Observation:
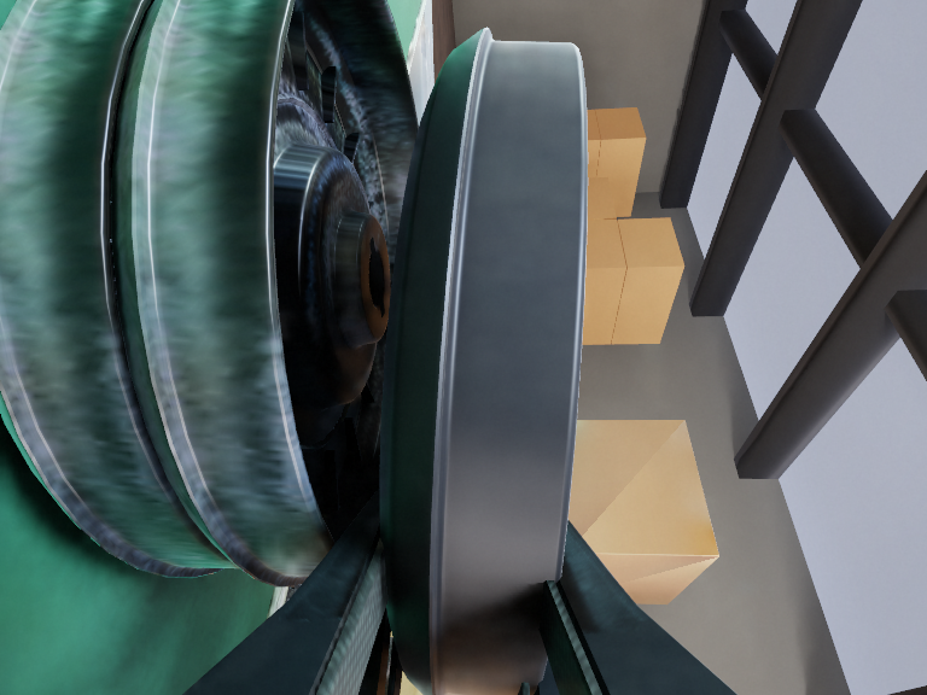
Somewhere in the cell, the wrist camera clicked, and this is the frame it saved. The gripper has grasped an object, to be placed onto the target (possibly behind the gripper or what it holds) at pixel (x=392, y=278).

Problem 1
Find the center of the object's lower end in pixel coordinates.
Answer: (438, 360)
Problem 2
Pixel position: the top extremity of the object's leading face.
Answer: (454, 94)
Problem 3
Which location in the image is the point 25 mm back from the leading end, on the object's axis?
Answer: (541, 367)
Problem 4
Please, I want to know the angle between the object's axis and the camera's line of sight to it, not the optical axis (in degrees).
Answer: 83°
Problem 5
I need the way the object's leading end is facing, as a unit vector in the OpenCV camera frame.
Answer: [-0.99, -0.07, 0.08]
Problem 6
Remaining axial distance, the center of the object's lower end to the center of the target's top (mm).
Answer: 11.2 mm
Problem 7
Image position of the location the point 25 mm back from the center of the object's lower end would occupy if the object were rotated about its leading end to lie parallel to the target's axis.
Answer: (541, 359)
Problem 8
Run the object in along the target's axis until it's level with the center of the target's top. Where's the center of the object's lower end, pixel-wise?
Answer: (393, 360)
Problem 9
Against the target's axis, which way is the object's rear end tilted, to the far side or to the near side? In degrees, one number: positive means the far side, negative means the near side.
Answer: +1
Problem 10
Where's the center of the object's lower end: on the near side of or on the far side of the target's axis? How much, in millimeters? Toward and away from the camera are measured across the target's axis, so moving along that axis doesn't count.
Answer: near side, 1.5 mm
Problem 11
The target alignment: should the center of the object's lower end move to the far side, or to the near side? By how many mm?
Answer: far side, 1.5 mm
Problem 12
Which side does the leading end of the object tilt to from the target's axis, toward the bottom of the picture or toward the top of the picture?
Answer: up
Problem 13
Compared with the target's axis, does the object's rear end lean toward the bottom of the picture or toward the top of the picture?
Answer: down
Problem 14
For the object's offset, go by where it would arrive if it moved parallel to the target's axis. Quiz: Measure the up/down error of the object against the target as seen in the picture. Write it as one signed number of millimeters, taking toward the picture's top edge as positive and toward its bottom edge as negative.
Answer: -20.2 mm
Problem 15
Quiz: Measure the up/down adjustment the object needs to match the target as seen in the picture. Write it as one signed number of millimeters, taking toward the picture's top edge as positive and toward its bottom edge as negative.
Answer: +20.2 mm
